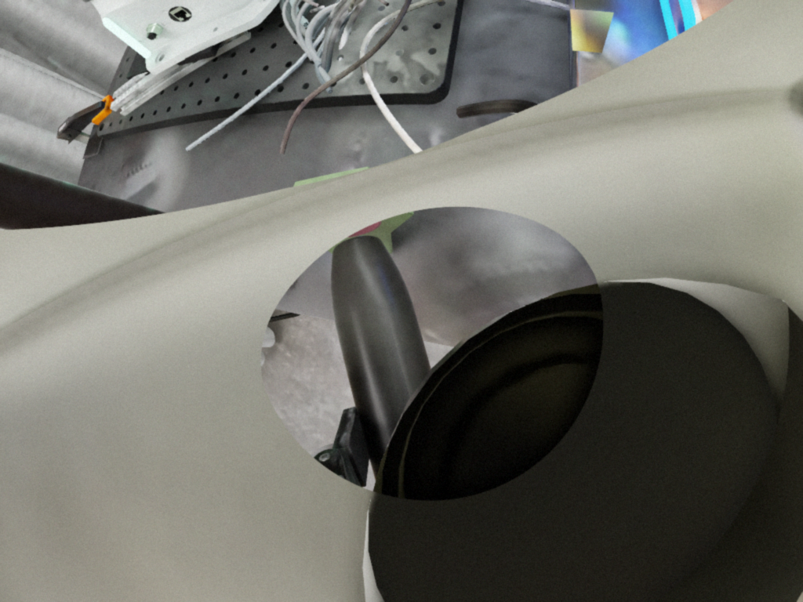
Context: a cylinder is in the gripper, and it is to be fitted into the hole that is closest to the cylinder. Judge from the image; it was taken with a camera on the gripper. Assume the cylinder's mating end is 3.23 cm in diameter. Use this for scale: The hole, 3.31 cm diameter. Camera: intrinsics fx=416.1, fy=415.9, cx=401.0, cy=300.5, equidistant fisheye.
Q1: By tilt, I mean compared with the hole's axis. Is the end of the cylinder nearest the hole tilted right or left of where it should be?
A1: left

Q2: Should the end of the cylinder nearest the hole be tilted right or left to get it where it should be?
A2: right

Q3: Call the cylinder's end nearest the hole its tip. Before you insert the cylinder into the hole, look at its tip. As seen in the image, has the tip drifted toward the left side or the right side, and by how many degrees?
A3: The left side, 5 degrees

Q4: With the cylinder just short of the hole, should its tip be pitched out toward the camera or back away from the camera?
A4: Out toward the camera

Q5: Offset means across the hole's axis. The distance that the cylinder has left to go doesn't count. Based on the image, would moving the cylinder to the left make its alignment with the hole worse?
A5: No

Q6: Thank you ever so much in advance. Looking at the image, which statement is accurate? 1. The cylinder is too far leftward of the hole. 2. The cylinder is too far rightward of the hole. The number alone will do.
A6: 2

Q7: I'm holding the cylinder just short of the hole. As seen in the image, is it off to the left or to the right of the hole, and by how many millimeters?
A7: To the right, 3.1 mm
